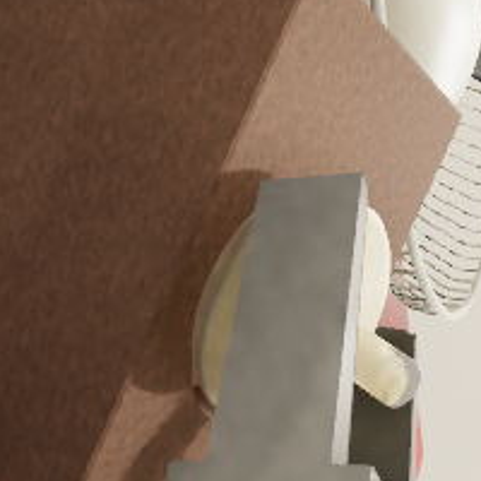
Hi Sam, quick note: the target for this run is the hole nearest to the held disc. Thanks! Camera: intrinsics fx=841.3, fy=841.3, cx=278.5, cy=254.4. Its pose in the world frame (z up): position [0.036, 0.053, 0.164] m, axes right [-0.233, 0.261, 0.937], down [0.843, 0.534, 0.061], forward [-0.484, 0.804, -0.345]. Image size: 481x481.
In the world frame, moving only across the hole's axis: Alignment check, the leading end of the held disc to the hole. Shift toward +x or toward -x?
-x
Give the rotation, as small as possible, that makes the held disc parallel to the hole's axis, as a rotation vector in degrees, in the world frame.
[-1, 1, 0]
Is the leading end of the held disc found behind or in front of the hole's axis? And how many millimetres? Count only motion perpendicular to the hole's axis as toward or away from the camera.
in front, 18.8 mm
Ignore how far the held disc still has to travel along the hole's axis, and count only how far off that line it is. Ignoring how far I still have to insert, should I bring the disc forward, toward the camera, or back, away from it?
I should bring it back.
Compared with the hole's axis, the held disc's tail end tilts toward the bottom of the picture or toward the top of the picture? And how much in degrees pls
up, 1 deg
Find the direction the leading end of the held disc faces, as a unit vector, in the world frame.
[-0.36, 0.02, -0.93]
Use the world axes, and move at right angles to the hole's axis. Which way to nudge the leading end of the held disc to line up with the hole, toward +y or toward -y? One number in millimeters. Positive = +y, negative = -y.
19.3
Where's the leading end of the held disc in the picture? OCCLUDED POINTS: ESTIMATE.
(270, 297)
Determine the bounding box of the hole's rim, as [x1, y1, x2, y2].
[191, 222, 328, 419]
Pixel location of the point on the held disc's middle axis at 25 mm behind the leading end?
(394, 357)
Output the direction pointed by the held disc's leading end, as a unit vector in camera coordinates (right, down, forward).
[-0.78, -0.35, 0.51]
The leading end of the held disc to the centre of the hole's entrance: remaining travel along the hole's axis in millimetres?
8.9 mm
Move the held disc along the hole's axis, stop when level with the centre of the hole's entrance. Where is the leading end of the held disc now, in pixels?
(231, 277)
